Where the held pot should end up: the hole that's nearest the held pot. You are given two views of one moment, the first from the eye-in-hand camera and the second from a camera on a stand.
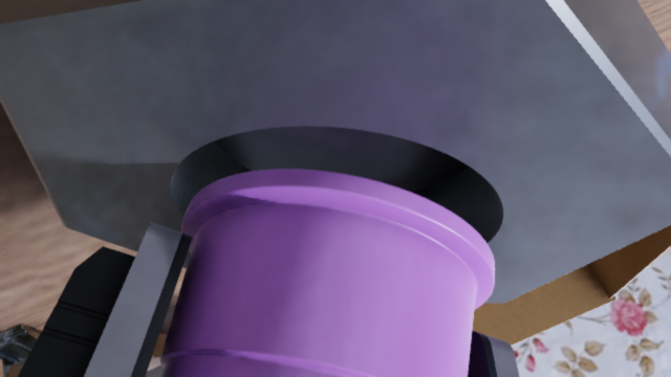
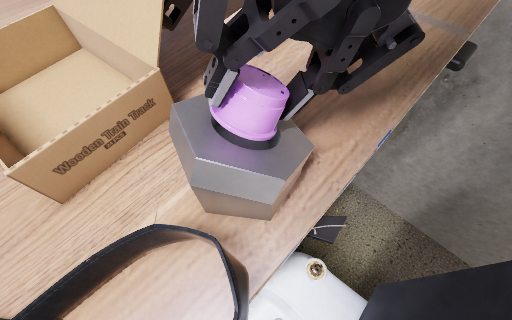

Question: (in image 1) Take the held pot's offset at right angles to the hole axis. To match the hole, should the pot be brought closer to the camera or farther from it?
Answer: Closer

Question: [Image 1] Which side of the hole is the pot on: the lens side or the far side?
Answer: the far side

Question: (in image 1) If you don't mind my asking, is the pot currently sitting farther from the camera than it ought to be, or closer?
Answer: farther

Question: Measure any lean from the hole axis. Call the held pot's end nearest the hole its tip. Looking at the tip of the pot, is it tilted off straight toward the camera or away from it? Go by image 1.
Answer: Away

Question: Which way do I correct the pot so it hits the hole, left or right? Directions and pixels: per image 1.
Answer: left

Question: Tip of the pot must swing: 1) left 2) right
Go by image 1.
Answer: 1
